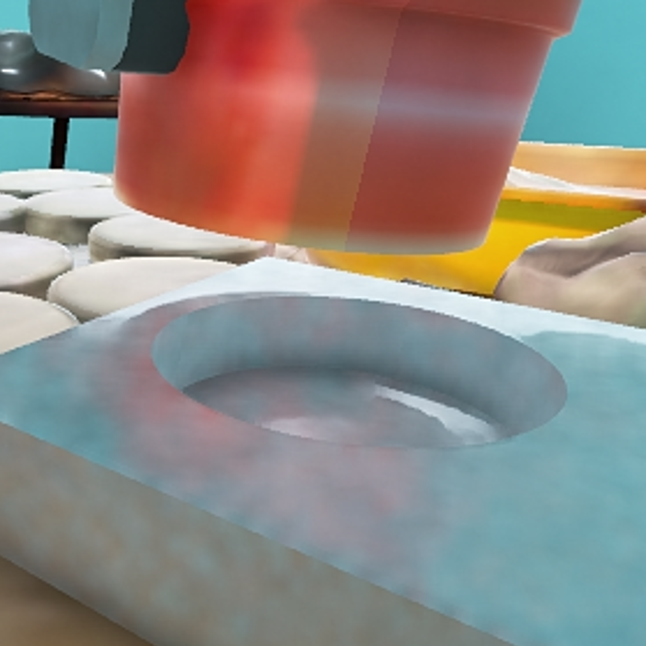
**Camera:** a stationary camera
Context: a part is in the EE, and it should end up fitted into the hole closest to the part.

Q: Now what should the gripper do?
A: Tilt the part's top 4° left, pivoting on its leading end. Shift the part 13.1 mm right and 13.6 mm towards the camera. Then slide it straight in.
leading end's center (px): (293, 209)
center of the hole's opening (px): (347, 354)
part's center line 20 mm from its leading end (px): (318, 81)
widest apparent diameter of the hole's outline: 419 px
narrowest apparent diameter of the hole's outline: 146 px
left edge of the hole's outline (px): (155, 335)
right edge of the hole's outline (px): (562, 375)
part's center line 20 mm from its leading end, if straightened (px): (309, 81)
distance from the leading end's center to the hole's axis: 18.8 mm
